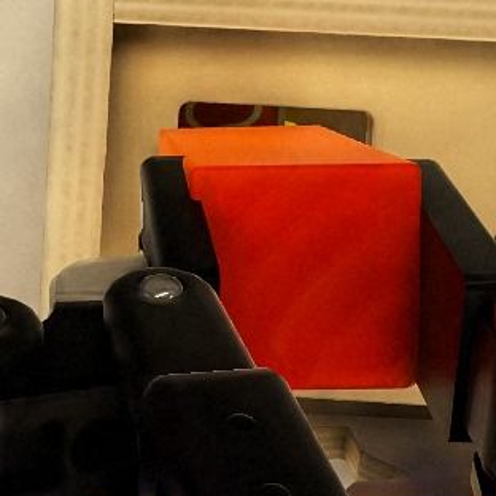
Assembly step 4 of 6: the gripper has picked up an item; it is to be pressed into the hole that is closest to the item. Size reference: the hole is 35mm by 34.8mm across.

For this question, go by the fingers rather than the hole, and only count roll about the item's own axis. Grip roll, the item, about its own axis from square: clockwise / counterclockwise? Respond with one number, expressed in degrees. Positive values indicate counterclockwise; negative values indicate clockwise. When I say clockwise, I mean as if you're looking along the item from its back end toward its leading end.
2
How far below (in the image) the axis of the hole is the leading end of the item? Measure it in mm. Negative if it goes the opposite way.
-0.2
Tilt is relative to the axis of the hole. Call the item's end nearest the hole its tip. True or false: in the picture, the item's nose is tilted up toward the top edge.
False
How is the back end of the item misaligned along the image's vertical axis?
Tilted up
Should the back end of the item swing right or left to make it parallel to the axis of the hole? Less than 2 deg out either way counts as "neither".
neither
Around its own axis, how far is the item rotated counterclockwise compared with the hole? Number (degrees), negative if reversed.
5
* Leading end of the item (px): (241,208)
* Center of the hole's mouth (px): (269,201)
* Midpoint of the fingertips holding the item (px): (281,217)
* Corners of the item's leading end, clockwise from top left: (157,128), (322,123), (325,287), (162,292)
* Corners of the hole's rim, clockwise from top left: (179,100), (374,110), (356,299), (166,289)
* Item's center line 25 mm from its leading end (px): (263,232)
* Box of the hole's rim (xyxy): [166, 100, 374, 299]
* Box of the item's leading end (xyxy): [157, 123, 325, 292]
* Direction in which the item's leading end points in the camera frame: [0.01, -0.08, 1.00]
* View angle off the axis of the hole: 16 deg
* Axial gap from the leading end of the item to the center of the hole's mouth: 6.5 mm
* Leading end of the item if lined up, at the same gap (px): (275,209)
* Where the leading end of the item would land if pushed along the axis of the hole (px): (236,200)
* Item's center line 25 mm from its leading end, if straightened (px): (264,245)
